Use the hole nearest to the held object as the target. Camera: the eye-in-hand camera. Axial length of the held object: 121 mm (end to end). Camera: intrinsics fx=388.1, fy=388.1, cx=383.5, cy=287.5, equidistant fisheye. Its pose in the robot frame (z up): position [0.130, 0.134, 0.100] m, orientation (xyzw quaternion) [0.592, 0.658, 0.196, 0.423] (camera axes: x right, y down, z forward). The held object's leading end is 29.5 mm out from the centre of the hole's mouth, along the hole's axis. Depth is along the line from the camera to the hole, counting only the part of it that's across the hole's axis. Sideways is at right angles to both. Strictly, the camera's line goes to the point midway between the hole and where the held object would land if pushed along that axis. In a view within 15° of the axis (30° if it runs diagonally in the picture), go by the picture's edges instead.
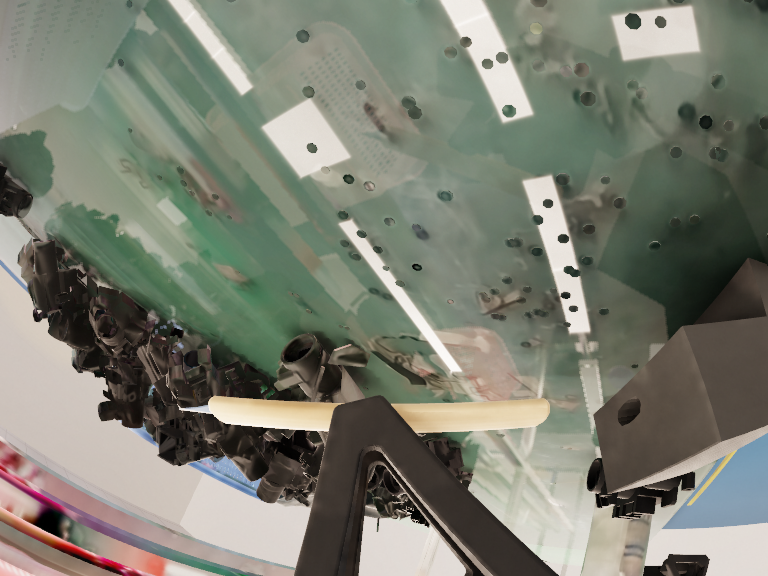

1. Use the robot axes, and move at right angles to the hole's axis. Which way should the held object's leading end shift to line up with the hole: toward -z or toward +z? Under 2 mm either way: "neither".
+z
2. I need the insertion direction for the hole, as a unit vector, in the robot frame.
[0.00, 0.95, -0.32]
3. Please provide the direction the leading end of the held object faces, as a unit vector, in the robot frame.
[0.00, 0.95, -0.30]
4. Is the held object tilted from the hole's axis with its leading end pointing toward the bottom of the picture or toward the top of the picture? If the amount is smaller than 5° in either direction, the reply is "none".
none
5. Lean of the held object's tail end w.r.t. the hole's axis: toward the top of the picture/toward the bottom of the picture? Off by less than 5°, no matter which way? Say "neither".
neither
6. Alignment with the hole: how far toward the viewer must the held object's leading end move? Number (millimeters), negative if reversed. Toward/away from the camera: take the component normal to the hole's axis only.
2.4
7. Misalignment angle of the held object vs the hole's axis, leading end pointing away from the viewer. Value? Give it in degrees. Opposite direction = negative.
0
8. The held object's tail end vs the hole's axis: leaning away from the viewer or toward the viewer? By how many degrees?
0°
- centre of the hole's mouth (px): (628, 411)
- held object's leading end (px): (543, 412)
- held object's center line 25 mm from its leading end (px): (464, 417)
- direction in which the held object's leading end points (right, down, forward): [1.00, -0.02, -0.06]
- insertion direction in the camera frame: [1.00, -0.03, -0.05]
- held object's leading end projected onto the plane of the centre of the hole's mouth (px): (624, 402)
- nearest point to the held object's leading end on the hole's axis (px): (547, 423)
